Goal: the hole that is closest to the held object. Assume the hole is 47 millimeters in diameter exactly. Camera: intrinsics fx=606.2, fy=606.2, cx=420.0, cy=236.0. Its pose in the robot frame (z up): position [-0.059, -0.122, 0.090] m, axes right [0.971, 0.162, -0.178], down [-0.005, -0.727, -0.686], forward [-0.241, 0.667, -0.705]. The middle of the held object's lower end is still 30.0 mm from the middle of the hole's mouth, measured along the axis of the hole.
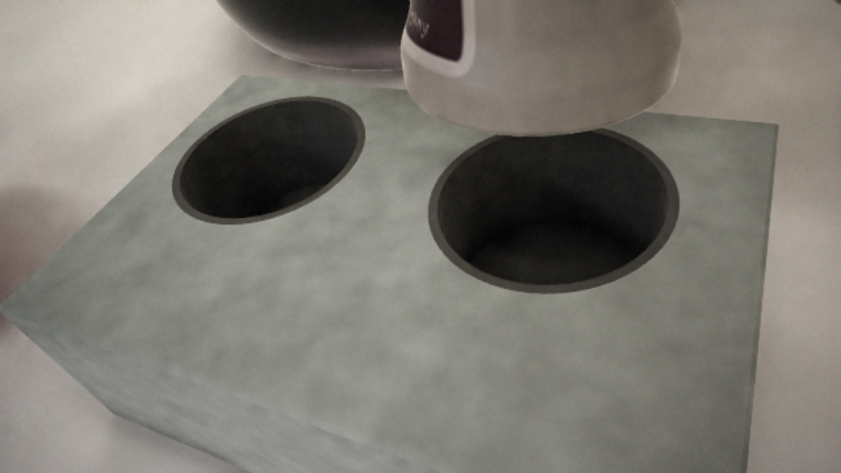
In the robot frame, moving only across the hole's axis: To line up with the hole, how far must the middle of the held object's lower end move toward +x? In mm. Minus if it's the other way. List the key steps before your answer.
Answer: Move to the right ≈ 1.2 mm, along [1.00, 0.05, 0.00]
Move further from the camera ≈ 0.2 mm, along [-0.05, 1.00, 0.00]
x: 1.2 × 1.0 + 0.2 × -0.05 = 1.2 mm
=> 1.2

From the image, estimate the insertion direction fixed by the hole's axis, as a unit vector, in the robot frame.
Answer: [0.00, 0.00, -1.00]

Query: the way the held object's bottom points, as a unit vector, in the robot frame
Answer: [-0.06, -0.12, -0.99]

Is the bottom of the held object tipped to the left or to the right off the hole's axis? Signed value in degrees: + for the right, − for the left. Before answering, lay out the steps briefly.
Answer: Bottom at (535, 71)
10 mm back along its center line: (537, 14)
If it were straight, that would be at (533, 17)
The difference has a component of 4.1 px to the right
At about 6.3 px/mm, that's 4.1 / 6.3 = 0.7 mm
Its top leans asin(0.7 / 10) = 4° that way, so its bottom points to the left
=> -4

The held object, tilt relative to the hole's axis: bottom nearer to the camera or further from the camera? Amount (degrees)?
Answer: nearer, 7°
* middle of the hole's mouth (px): (548, 197)
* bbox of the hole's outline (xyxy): [437, 128, 668, 284]
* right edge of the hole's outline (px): (668, 190)
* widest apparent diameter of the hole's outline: 231 px
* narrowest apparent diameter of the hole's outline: 155 px
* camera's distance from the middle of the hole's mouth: 12.9 cm
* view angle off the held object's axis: 65°
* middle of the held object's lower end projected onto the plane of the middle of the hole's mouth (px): (542, 198)
